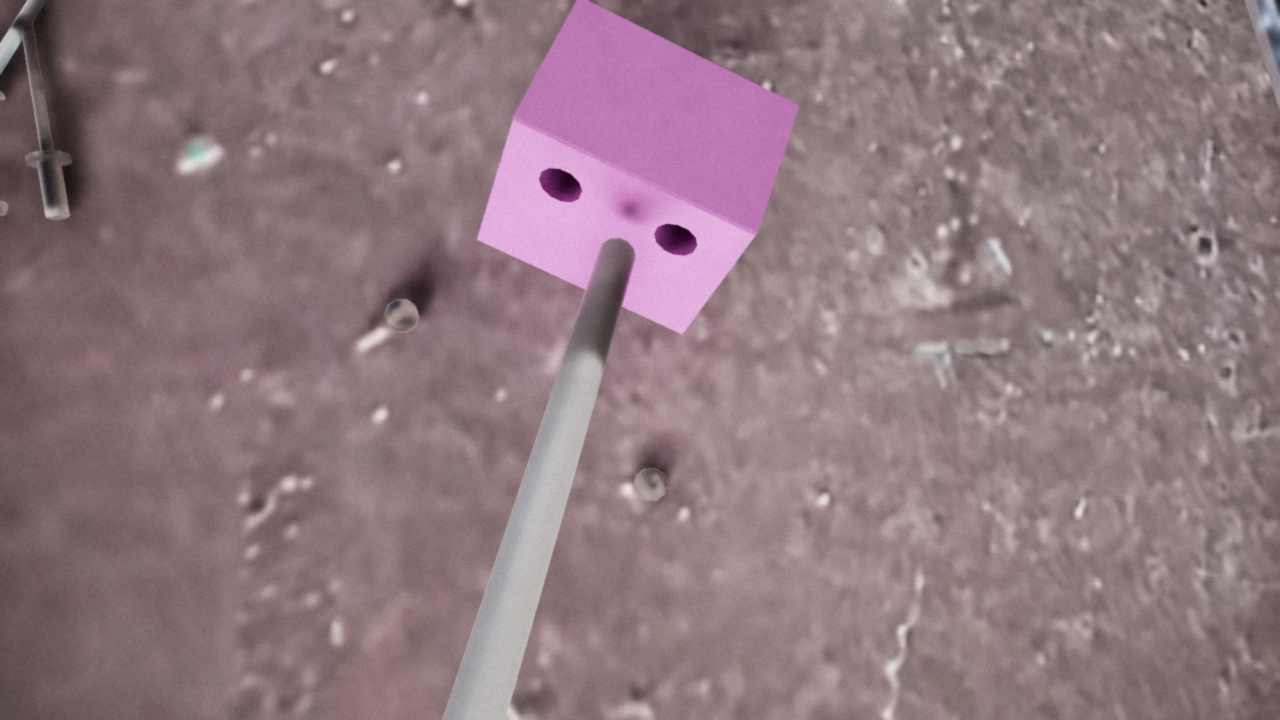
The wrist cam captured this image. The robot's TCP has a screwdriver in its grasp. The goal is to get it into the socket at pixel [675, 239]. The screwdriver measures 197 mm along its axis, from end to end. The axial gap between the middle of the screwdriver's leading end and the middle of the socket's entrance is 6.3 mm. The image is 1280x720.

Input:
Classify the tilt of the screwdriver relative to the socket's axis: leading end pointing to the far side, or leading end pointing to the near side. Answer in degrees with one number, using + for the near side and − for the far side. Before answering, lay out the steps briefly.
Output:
If it were straight, the screwdriver would be seen about 53° from end-on
It's seen about 42° from end-on
Its rear end leans 53 - 42 = 11° to the near side, so its leading end points to the far side
Final answer: -11
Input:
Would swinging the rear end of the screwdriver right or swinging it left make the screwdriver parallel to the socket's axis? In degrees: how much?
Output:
4 deg left
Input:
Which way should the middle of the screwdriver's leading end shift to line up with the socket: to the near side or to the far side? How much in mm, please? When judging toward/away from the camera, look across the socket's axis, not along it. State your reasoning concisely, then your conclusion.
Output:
Leading end at (619, 247), socket at (675, 239)
Gap along the axis ≈ 6.3 mm
Pushed straight in, it lands at (632, 215)
Its miss has a component of 6.9 px to the near side
Scale that way ≈ 4.29 px/mm
Offset = 6.9 / 4.29 = 1.6 mm
Final answer: 1.6 mm to the far side
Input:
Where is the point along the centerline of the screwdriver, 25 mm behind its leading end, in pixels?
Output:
(579, 376)
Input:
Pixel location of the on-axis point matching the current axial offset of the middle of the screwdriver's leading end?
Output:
(663, 272)
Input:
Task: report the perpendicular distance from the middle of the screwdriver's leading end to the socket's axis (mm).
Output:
7.3
